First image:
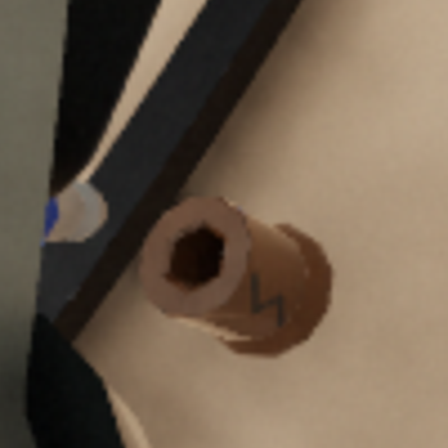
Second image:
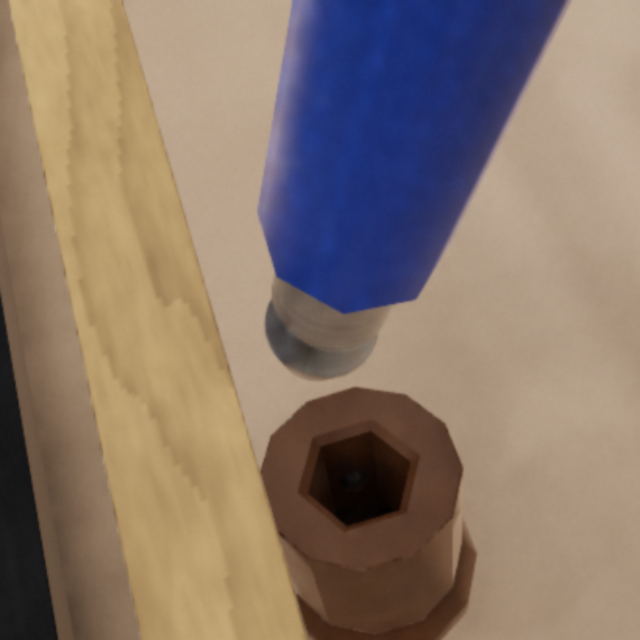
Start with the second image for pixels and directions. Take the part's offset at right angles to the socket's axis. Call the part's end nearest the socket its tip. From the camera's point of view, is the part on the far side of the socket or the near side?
The near side

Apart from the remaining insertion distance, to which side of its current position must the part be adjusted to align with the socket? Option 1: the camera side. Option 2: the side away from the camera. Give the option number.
2

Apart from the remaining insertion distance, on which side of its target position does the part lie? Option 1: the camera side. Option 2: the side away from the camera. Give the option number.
1

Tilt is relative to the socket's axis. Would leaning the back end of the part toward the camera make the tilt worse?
Yes

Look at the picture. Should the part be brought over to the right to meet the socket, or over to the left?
right

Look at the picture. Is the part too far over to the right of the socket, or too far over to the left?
left

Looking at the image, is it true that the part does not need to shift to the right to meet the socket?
No

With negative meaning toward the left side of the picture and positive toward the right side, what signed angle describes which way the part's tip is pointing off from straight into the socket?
-11°

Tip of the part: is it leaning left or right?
Left.
